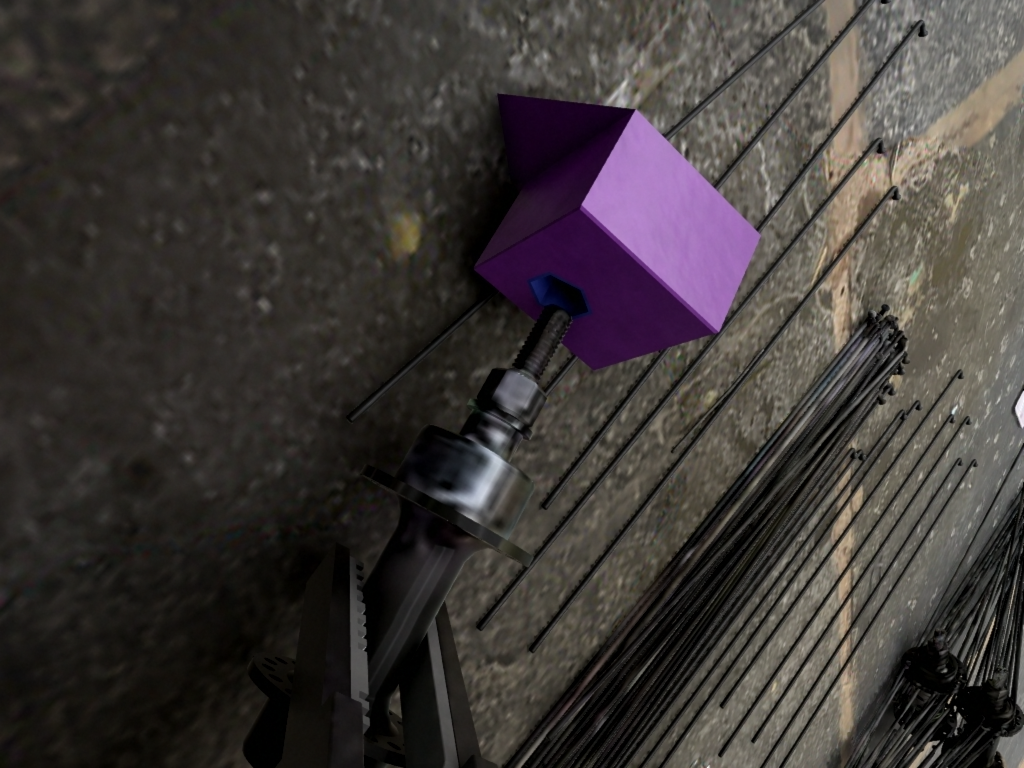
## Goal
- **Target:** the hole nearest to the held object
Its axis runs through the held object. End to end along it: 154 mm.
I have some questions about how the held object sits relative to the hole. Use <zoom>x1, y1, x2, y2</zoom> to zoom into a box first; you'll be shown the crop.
<zoom>400, 280, 650, 530</zoom>
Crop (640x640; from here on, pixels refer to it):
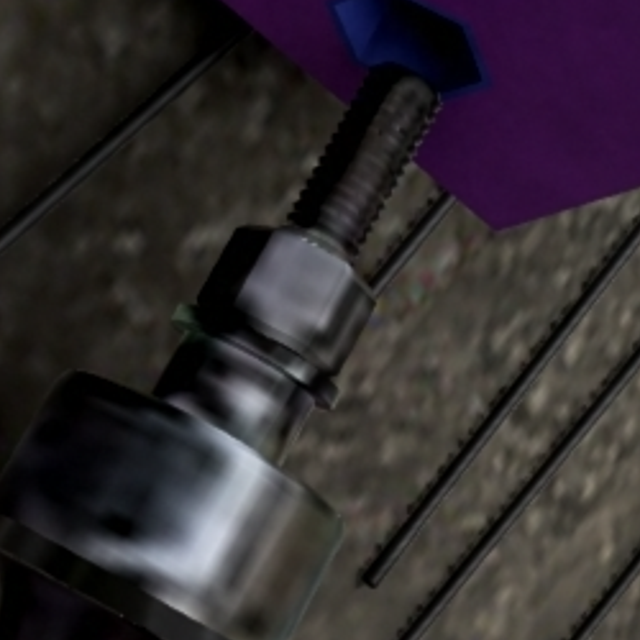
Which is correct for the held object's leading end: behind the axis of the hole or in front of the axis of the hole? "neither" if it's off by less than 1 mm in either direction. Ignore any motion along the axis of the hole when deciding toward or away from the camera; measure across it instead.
Behind
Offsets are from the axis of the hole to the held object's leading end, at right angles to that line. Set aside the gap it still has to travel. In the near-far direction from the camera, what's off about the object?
It's too far from the camera.
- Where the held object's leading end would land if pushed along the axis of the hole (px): (419,61)
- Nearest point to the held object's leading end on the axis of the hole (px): (398,60)
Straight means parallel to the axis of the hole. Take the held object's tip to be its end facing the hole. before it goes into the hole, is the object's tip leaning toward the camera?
yes
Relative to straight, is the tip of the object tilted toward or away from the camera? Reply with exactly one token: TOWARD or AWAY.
TOWARD
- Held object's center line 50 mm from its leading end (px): (141,562)
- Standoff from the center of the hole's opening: 0.21 cm
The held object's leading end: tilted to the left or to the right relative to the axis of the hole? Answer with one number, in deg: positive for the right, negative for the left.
0
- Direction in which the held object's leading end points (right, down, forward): [0.48, -0.86, 0.19]
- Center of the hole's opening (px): (408,43)
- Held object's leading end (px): (409,79)
